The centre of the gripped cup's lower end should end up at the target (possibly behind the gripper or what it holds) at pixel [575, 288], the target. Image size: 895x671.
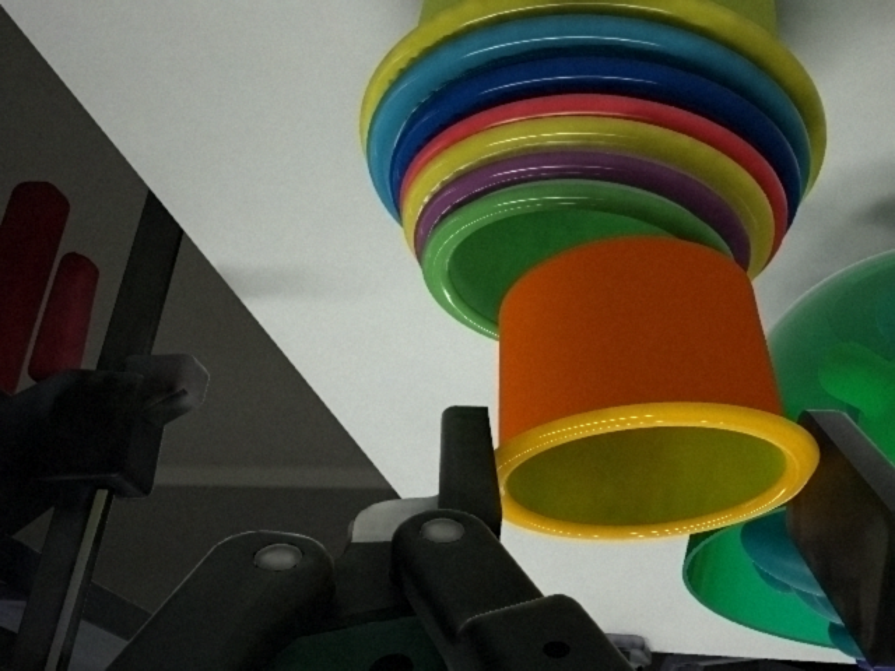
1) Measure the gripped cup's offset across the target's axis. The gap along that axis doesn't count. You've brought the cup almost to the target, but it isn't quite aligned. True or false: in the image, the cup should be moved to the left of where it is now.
True
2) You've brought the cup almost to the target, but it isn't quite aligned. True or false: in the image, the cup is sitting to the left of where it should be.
False
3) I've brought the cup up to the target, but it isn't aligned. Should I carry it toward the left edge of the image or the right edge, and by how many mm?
The left edge, 8.2 mm
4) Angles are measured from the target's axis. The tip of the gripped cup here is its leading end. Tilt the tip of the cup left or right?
Right
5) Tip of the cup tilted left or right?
Left
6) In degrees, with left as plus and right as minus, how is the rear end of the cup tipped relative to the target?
-8.0°
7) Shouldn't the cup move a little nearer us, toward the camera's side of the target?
No
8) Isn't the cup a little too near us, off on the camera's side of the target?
Yes
